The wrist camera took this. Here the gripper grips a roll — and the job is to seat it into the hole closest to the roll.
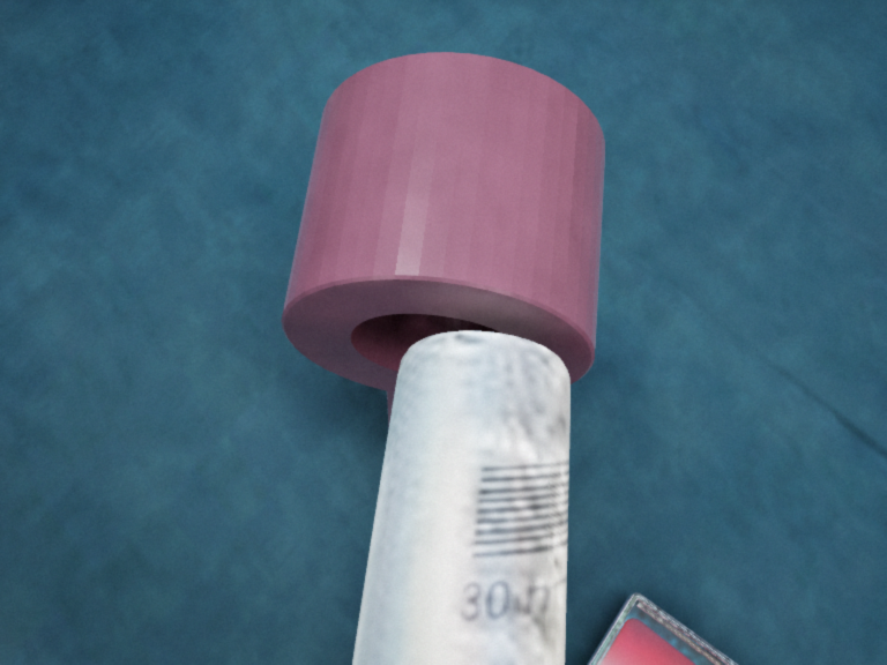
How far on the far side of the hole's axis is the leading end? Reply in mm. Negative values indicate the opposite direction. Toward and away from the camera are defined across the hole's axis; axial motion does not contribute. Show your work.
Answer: Leading end at (484, 367), hole at (436, 349)
Gap along the axis ≈ 6.8 mm
Pushed straight in, it lands at (487, 337)
Its miss has a component of 18.1 px towards the camera
Scale that way ≈ 1.78 px/mm
Offset = 18.1 / 1.78 = 10.2 mm
Final answer: -10.2

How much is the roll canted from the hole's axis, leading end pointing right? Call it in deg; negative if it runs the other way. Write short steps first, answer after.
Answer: Leading end at (484, 367)
50 mm back along its center line: (462, 613)
If it were straight, that would be at (459, 616)
The difference has a component of 1.9 px right
At about 5.45 px/mm, that's 1.9 / 5.45 = 0.3 mm
Its tail end leans asin(0.3 / 50) = 0° that way
Final answer: 0

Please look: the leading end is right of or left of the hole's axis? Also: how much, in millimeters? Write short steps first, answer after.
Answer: Leading end at (484, 367), hole at (436, 349)
Gap along the axis ≈ 6.8 mm
Pushed straight in, it lands at (487, 337)
Its miss has a component of 49.5 px right
Scale that way ≈ 4.64 px/mm
Offset = 49.5 / 4.64 = 10.7 mm
Final answer: right, 10.7 mm

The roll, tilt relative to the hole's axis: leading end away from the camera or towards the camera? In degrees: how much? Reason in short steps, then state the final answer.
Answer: If it were straight, the roll would be seen about 69° from end-on
It's seen about 63° from end-on
Its tail end leans 69 - 63 = 6° towards the camera, so its leading end points away from the camera
Final answer: away, 6°

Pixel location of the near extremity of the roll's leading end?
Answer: (491, 327)

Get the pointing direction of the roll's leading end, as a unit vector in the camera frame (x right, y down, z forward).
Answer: [0.10, -0.87, 0.48]

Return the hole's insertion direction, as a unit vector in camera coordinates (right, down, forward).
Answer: [0.11, -0.91, 0.39]

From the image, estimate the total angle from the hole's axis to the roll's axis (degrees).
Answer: 5°
